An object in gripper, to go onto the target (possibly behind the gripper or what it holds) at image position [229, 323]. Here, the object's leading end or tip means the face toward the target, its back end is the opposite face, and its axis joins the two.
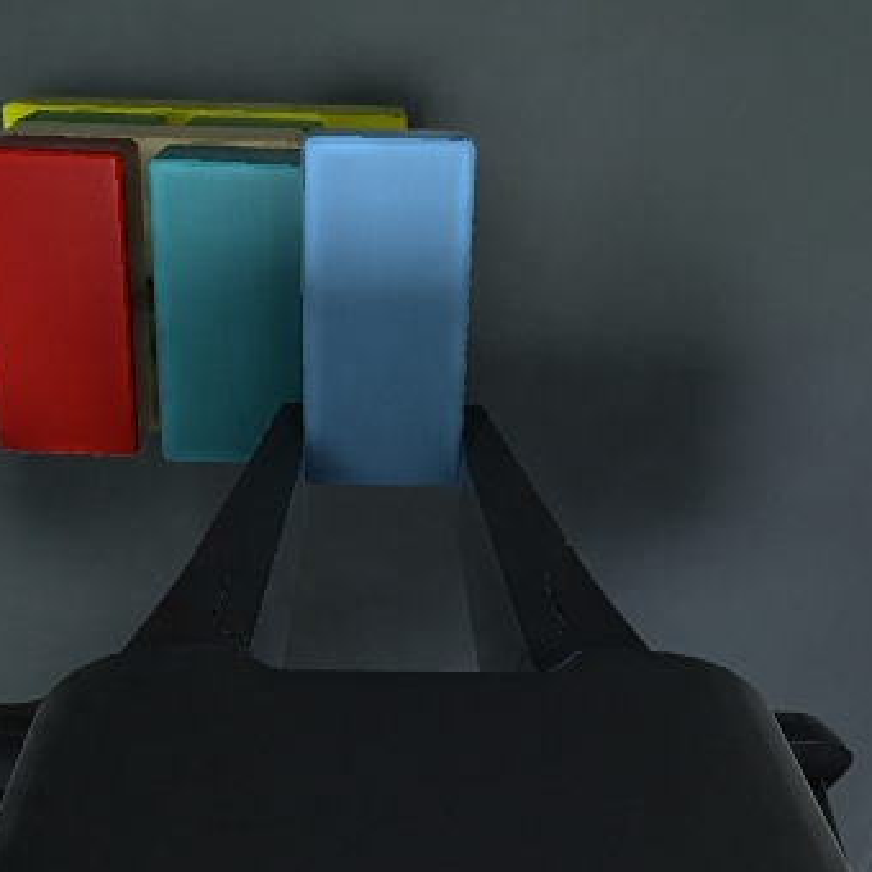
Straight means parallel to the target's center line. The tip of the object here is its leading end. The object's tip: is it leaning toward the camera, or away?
away
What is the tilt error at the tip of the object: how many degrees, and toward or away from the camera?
4° away from the camera
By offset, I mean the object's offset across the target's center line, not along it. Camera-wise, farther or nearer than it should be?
Nearer
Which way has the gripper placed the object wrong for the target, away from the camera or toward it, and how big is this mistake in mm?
Toward the camera, 10 mm.
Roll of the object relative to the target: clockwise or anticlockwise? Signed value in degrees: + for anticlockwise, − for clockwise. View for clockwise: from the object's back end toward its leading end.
1
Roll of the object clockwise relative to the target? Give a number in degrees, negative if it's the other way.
-1
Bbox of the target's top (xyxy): [144, 157, 308, 468]
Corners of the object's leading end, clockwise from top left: (305,128), (466,129), (452,452), (308,451)
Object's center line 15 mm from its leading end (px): (385,321)
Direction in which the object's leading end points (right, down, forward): [0.00, -0.33, 0.94]
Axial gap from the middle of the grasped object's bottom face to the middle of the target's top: 3 mm
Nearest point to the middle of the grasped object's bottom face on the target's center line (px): (227,328)
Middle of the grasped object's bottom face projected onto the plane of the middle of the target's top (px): (382,294)
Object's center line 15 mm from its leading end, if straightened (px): (385,328)
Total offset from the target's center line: 27 mm
